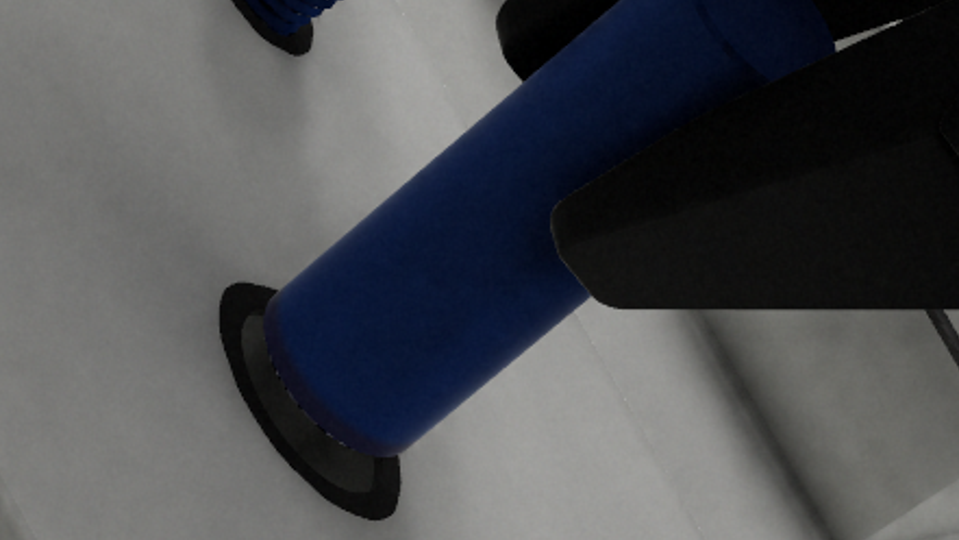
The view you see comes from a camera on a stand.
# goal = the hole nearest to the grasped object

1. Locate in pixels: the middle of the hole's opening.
[312, 400]

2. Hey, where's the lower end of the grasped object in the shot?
[336, 375]

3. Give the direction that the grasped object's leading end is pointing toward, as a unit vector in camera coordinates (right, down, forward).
[-0.63, 0.56, 0.53]

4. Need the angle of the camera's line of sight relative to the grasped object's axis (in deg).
59°

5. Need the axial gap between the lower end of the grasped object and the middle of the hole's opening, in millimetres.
4 mm

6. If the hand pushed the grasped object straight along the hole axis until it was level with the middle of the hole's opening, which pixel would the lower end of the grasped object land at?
[298, 401]

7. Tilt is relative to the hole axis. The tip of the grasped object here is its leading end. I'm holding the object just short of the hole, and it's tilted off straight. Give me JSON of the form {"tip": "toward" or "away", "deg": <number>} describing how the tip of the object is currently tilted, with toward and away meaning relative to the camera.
{"tip": "away", "deg": 7}

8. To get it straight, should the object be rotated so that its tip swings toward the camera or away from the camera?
Toward the camera

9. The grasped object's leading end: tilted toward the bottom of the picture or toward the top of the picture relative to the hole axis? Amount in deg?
Down, 5°

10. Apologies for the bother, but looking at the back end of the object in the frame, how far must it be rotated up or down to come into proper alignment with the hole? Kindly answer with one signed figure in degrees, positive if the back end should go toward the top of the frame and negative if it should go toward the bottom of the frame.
-5°

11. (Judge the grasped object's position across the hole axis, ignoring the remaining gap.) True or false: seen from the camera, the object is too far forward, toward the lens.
True

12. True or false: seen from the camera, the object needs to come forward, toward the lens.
False
